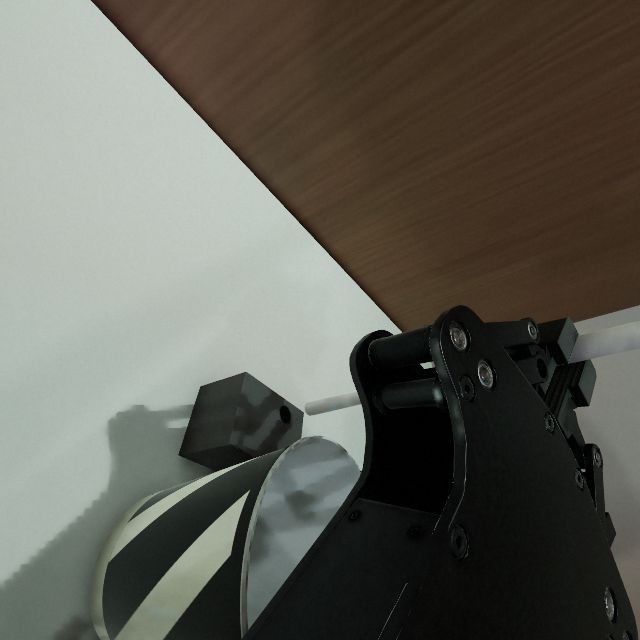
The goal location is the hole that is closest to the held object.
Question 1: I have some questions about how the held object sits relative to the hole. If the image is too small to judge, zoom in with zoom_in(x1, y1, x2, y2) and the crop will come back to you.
zoom_in(260, 370, 360, 470)
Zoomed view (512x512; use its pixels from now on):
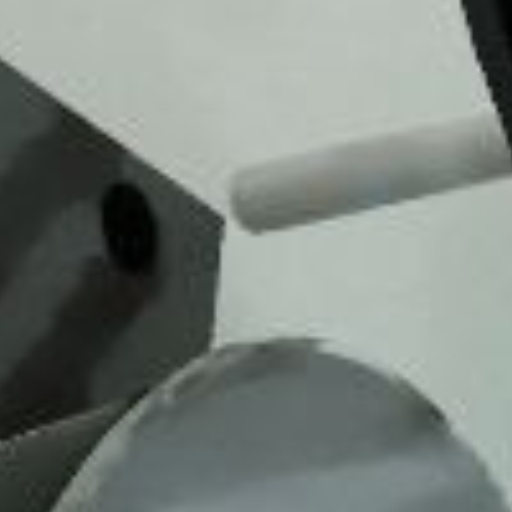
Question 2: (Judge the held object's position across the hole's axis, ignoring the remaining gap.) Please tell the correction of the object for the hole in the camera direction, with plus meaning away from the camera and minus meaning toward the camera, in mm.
+5.4 mm
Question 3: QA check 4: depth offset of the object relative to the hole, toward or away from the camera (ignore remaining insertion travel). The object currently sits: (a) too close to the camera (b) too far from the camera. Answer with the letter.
a
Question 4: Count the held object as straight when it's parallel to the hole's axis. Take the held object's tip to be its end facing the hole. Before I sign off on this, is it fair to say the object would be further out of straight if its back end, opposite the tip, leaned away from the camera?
No
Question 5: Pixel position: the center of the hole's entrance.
(129,228)
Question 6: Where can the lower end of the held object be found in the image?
(252,199)
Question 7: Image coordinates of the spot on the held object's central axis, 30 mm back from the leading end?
(450,155)
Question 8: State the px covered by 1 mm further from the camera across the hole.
5.0
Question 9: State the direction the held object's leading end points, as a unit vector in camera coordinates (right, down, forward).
[-0.68, 0.31, 0.66]
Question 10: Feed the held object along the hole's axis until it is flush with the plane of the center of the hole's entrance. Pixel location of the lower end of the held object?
(102,235)
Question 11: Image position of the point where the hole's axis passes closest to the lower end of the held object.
(277,193)
